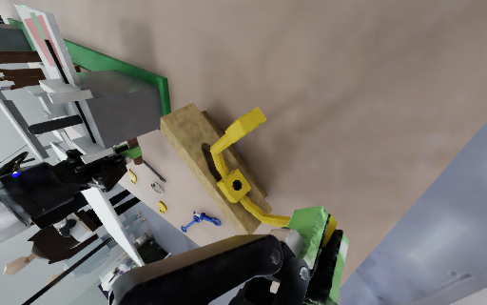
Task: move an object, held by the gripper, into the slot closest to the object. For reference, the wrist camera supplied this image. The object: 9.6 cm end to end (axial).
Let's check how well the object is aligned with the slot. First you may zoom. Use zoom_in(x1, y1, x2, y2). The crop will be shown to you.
zoom_in(180, 100, 320, 240)
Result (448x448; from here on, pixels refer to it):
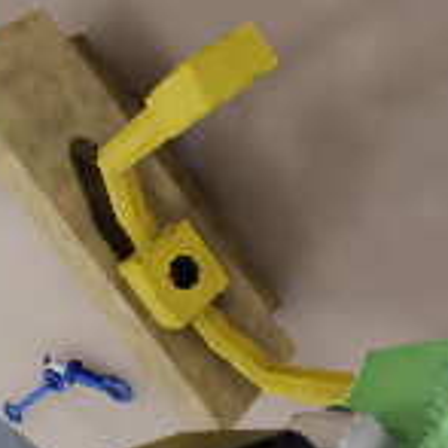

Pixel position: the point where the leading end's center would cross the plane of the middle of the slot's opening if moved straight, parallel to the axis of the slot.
(163, 275)

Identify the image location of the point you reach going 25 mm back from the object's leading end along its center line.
(196, 270)

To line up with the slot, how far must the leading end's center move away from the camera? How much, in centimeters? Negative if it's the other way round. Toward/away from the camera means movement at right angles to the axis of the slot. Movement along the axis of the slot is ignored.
-0.13

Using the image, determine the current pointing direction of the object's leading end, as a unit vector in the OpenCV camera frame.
[-0.45, 0.24, 0.86]

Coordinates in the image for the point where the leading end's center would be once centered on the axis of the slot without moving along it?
(147, 235)

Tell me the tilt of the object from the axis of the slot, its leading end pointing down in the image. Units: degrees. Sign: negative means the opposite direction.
-2

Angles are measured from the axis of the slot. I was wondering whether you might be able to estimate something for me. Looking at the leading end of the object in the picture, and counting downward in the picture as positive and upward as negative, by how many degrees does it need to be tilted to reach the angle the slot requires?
+2°

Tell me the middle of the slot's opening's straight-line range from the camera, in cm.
19.1 cm

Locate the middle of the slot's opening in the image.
(146, 236)

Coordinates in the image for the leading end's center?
(164, 275)

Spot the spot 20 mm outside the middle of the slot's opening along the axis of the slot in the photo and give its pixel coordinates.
(168, 226)
